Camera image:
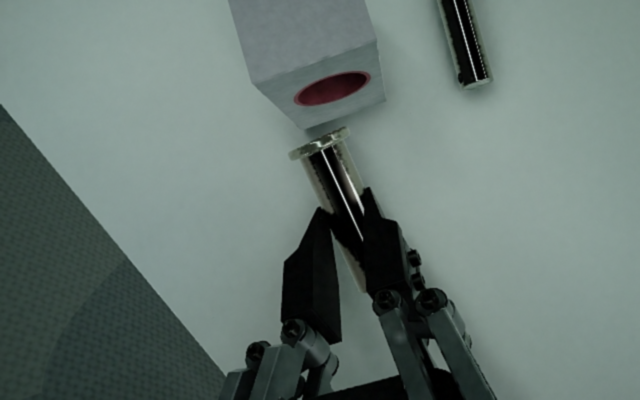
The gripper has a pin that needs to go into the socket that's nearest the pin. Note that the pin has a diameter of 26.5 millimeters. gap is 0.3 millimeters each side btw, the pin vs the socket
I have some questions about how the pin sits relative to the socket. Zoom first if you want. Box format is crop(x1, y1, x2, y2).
crop(190, 60, 440, 310)
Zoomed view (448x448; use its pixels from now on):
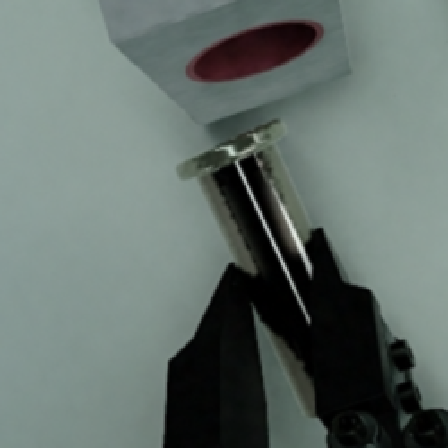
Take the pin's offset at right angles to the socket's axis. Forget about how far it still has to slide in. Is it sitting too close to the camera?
No
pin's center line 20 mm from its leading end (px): (263, 222)
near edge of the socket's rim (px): (250, 31)
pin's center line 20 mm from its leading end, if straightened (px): (252, 226)
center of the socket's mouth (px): (254, 53)
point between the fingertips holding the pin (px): (285, 253)
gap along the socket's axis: 13.5 mm
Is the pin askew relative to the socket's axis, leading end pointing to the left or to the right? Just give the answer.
left
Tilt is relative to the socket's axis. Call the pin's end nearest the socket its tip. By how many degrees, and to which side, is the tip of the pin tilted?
7.2° to the left
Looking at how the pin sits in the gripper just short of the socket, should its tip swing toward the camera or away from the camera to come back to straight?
Its tip should swing 14.0° away from the camera.
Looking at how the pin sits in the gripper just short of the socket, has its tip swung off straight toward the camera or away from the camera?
Its tip has swung 14.0° toward the camera.
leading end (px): (226, 141)
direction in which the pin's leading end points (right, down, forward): [-0.41, -0.90, -0.12]
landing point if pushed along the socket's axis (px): (210, 85)
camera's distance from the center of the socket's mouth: 18.8 cm
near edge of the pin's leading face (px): (227, 141)
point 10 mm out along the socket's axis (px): (268, 97)
